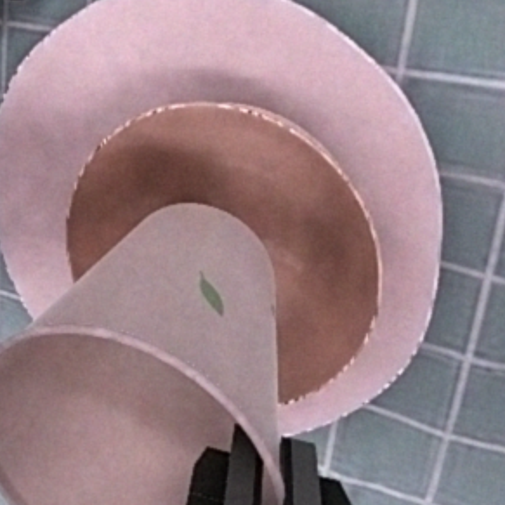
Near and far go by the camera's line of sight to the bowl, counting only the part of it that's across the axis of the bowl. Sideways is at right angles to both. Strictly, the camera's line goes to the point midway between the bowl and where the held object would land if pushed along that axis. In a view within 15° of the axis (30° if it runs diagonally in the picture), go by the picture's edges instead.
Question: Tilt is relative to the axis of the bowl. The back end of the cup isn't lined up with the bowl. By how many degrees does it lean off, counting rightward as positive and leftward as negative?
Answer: +4°

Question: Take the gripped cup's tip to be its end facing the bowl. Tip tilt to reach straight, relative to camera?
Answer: 6° away from the camera.

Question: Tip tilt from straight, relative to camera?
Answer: 6° toward the camera.

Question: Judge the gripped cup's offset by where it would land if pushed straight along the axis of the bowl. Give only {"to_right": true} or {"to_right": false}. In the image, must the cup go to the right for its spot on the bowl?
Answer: {"to_right": true}

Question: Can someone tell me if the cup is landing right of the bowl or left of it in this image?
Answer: It's landing left of it.
